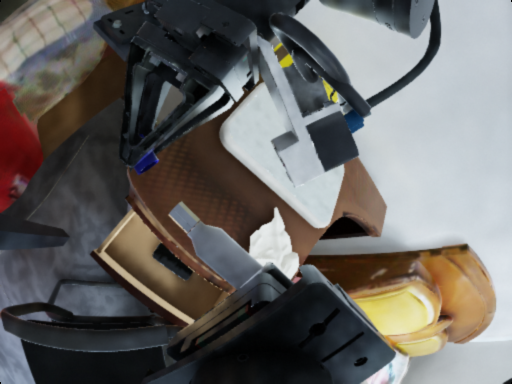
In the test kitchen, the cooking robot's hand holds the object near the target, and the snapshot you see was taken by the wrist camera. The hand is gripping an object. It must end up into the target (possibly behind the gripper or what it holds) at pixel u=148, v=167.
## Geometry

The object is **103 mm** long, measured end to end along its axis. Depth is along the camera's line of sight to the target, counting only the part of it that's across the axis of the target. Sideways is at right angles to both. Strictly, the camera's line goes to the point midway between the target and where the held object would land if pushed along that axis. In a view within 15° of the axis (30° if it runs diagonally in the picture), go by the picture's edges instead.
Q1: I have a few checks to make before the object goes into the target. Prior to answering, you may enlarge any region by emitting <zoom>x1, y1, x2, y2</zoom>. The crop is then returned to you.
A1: <zoom>120, 150, 250, 280</zoom>
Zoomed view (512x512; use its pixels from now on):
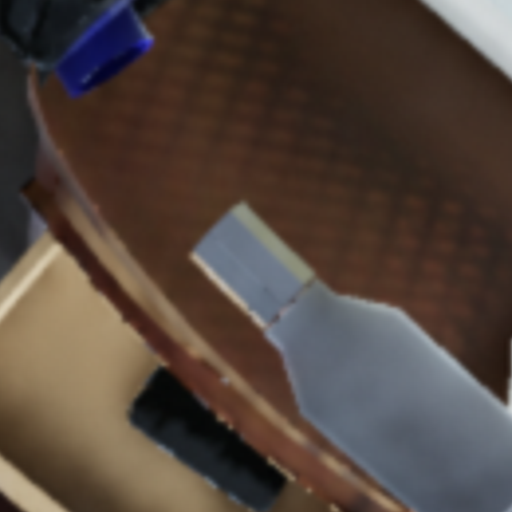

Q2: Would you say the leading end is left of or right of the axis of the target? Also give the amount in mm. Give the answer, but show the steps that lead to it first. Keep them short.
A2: Leading end at [216, 229], target at [111, 68]
Gap along the axis ≈ 34.2 mm
Pushed straight in, it lands at [110, 69]
Its miss has a component of 1.0 px left
Scale that way ≈ 5.6 px/mm
Offset = 1.0 / 5.6 = 0.2 mm
Final answer: 0.2 mm left

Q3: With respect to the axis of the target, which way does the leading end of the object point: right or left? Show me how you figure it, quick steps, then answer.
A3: Leading end at [216, 229]
50 mm back along its center line: [420, 421]
If it were straight, that would be at [377, 443]
The difference has a component of 45.3 px right
At about 5.33 px/mm, that's 45.3 / 5.33 = 8.5 mm
Its back end leans asin(8.5 / 50) = 10° that way, so its leading end points left
Final answer: left

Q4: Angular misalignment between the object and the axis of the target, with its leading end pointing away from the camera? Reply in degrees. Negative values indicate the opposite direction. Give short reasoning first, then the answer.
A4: If it were straight, the object would be seen about 93° from end-on
It's seen about 84° from end-on
Its back end leans 93 - 84 = 9° toward the camera, so its leading end points away from the camera
Final answer: 9

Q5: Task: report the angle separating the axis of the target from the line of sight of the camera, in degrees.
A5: 81

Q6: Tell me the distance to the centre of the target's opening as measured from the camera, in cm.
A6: 15.8 cm

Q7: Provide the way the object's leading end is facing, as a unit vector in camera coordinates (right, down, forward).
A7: [-0.71, -0.70, -0.10]
